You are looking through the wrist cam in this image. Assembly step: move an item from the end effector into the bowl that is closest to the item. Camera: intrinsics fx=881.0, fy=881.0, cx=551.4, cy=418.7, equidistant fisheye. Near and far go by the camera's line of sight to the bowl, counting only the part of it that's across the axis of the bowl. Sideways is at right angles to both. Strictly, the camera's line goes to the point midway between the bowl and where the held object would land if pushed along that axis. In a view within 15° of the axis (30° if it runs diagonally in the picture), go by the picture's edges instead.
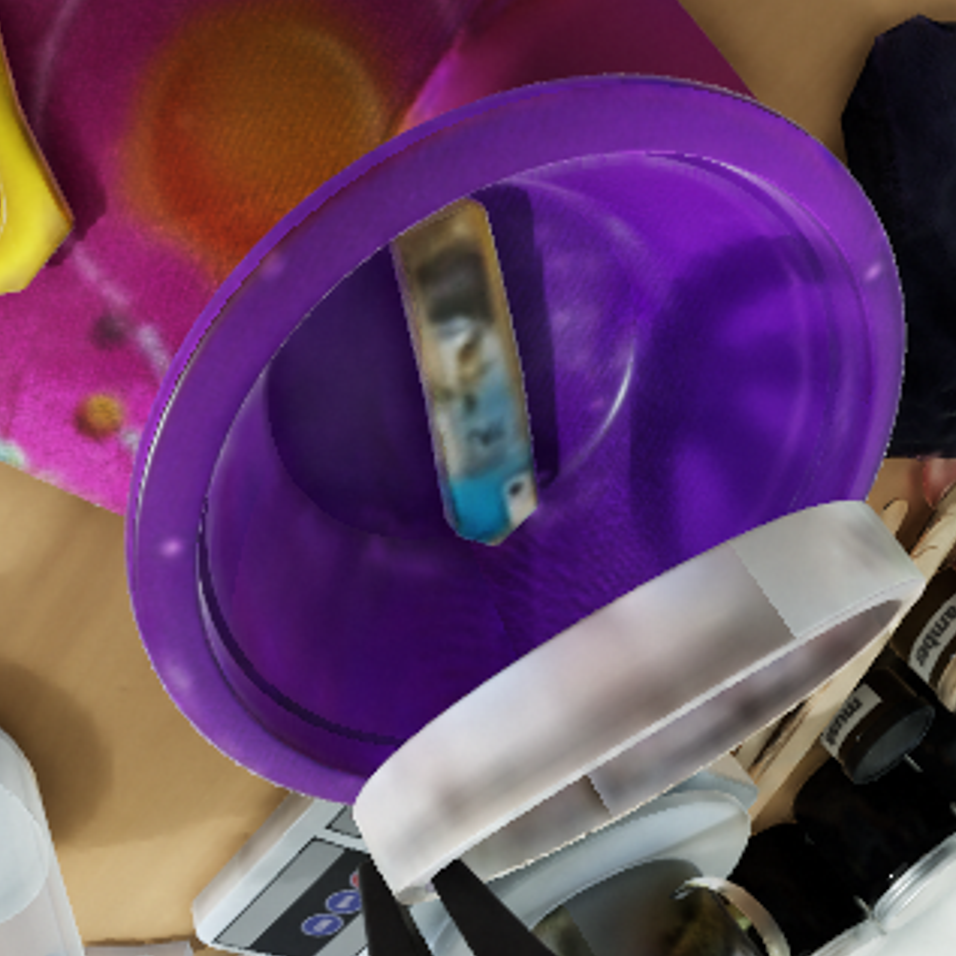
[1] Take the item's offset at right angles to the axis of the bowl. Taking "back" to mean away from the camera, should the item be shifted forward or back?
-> forward

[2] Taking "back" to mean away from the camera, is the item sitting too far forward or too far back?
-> too far back

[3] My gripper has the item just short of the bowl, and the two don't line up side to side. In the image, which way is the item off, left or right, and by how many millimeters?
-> Left, 10 mm

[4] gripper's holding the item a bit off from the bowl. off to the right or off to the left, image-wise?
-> to the left

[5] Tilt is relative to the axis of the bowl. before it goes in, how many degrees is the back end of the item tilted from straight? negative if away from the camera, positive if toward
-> -20°
